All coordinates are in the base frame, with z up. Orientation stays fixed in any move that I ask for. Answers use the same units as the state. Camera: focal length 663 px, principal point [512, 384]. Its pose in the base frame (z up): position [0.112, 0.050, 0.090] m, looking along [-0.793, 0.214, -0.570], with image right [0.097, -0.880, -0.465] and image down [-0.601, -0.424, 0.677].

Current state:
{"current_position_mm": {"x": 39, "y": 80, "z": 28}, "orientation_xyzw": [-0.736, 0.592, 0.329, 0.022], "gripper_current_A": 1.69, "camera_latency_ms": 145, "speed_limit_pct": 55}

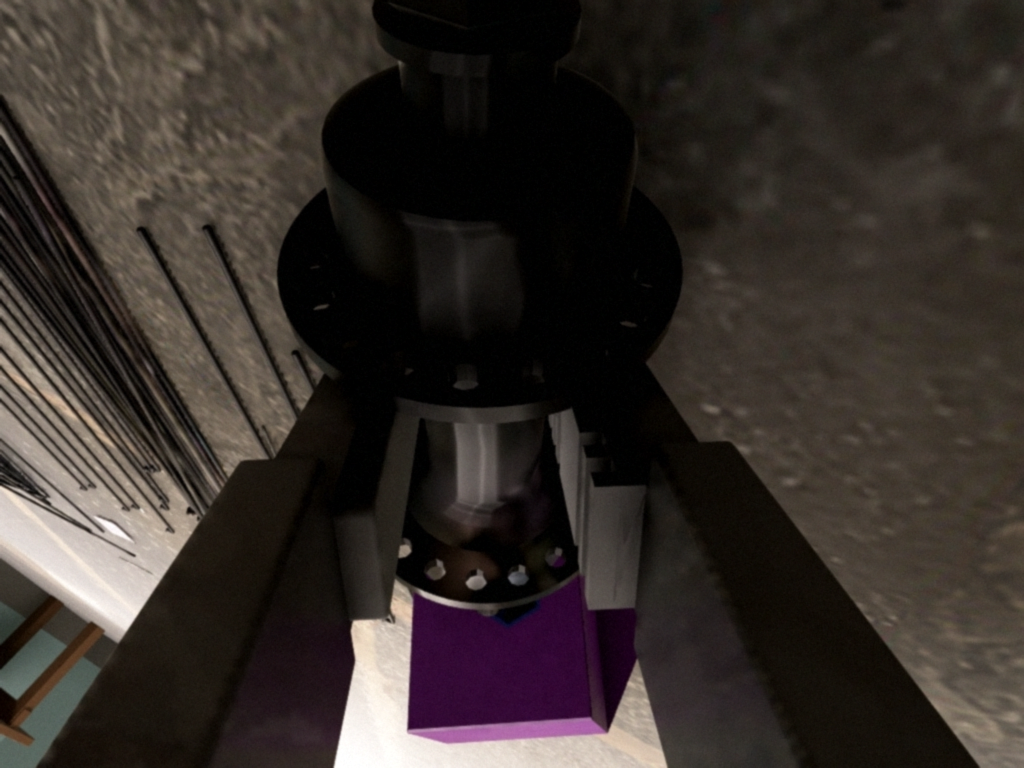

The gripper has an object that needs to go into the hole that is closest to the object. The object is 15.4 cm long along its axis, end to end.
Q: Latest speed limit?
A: 55%
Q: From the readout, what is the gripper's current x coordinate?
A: 39
